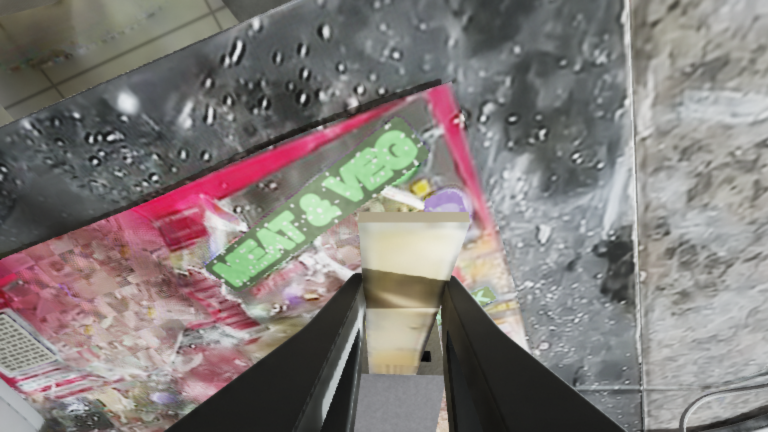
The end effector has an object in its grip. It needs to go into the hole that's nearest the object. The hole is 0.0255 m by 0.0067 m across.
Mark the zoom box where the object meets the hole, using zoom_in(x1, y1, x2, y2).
zoom_in(270, 180, 520, 430)
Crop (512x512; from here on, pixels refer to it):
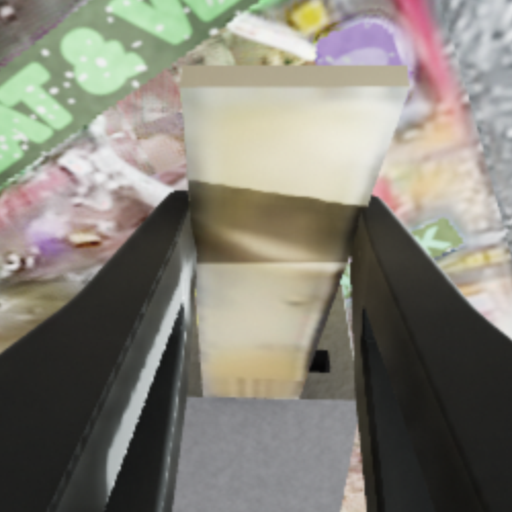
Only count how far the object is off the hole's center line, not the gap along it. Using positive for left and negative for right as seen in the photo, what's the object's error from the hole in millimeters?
+5 mm
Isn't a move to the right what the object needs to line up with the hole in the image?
Yes
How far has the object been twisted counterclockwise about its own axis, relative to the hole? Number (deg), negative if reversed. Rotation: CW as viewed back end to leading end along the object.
-1
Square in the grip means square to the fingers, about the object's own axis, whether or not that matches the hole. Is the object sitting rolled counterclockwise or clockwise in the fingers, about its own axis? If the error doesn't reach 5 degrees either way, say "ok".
ok
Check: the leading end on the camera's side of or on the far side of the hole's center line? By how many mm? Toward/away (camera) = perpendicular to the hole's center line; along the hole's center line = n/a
11 mm to the camera's side
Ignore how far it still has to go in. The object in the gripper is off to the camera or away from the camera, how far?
To the camera, 11 mm.
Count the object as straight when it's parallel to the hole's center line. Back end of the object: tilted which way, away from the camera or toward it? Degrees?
Toward the camera, 25°
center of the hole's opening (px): (276, 359)
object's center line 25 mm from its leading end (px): (254, 362)
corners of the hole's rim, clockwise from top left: (223, 347), (328, 350), (331, 372), (223, 370)
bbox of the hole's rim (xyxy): [223, 347, 331, 372]
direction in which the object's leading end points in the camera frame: [-0.01, 0.56, 0.83]
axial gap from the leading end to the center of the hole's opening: 2 mm
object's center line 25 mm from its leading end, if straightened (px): (257, 314)
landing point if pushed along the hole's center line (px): (250, 396)
